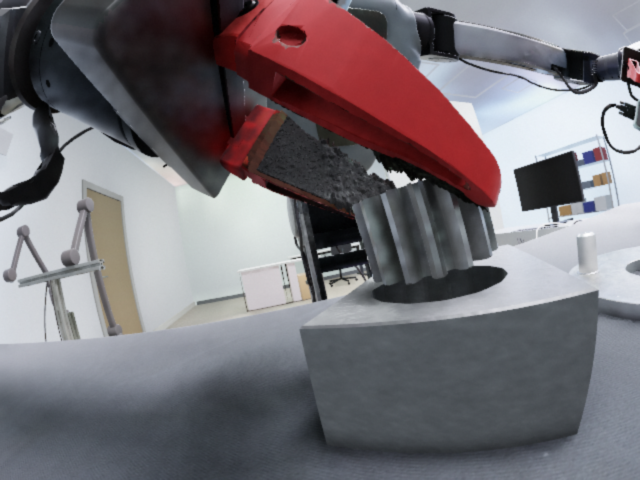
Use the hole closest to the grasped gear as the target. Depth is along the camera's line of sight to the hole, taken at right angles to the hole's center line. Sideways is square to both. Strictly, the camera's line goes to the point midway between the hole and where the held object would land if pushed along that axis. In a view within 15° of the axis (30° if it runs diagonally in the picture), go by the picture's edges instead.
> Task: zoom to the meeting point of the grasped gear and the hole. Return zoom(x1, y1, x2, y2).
zoom(320, 60, 580, 320)
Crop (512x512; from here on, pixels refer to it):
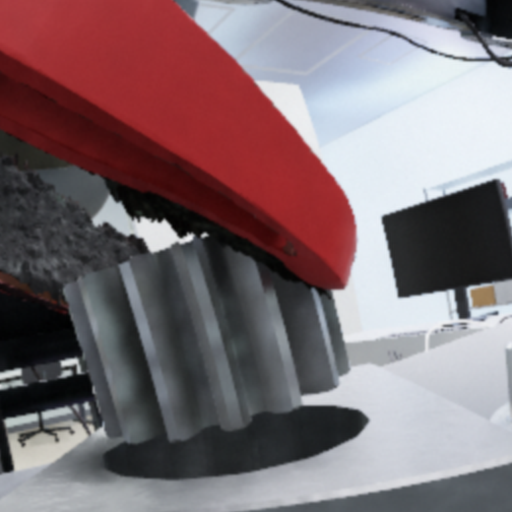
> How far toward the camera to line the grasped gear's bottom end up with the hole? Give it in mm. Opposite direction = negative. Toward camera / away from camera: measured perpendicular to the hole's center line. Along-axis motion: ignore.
0
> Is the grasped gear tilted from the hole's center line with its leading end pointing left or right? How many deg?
right, 5°
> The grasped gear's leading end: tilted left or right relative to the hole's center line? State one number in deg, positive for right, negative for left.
+5
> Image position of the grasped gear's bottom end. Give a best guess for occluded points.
(227, 398)
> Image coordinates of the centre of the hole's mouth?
(233, 436)
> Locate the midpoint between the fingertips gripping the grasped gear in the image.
(226, 300)
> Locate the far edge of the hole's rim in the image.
(230, 413)
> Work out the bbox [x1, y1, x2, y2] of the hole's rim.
[100, 405, 369, 479]
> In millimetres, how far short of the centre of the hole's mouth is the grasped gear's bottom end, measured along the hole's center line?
7 mm
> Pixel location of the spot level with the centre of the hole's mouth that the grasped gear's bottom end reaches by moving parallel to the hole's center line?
(232, 436)
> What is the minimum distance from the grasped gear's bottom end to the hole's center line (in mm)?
0 mm
